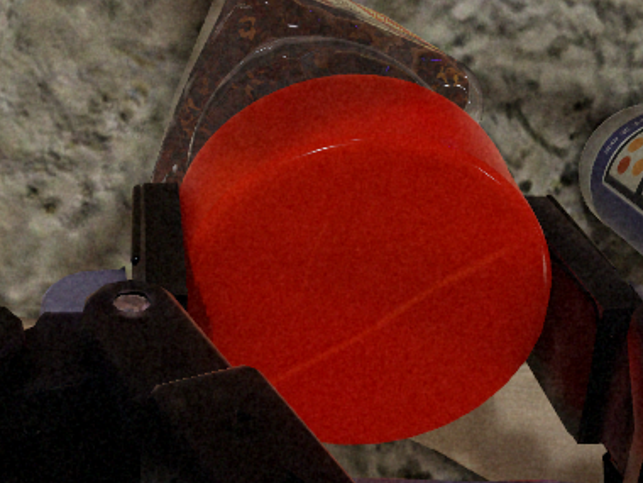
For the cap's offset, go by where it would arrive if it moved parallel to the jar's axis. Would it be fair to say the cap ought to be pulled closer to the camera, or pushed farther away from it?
pulled

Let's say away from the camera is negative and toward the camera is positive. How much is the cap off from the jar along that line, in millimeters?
-2.3 mm

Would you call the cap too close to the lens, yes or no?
No

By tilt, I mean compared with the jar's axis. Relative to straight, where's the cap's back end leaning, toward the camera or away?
It's leaning away from the camera.
